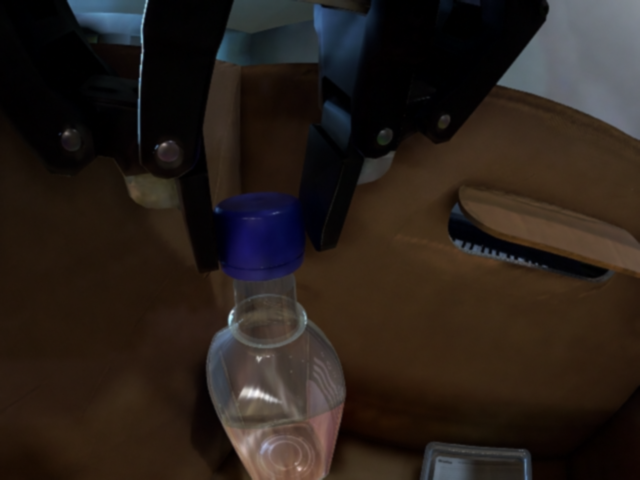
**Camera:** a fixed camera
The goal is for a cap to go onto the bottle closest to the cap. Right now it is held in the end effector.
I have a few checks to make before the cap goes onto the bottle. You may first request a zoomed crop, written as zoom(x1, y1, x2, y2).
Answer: zoom(190, 140, 360, 310)
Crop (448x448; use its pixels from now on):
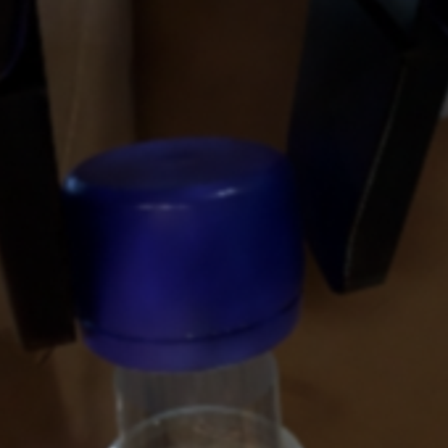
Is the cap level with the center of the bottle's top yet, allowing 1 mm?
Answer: No
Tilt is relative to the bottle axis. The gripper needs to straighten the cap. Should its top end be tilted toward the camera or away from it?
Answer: toward
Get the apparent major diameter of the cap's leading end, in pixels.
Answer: 223
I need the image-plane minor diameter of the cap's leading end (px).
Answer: 99
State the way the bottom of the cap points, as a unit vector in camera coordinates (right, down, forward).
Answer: [0.01, 0.92, 0.38]
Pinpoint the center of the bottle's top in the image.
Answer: [195, 368]
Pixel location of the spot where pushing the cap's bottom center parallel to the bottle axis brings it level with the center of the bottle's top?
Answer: [194, 370]
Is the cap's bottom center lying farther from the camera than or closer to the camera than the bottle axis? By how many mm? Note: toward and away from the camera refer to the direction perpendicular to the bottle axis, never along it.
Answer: 0.5 mm closer
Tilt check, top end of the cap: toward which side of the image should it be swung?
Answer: Right
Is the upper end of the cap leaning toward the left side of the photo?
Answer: Yes
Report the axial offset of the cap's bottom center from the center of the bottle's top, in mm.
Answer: 8.2
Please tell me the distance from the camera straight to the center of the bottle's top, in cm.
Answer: 10.3 cm
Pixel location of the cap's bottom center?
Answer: [190, 319]
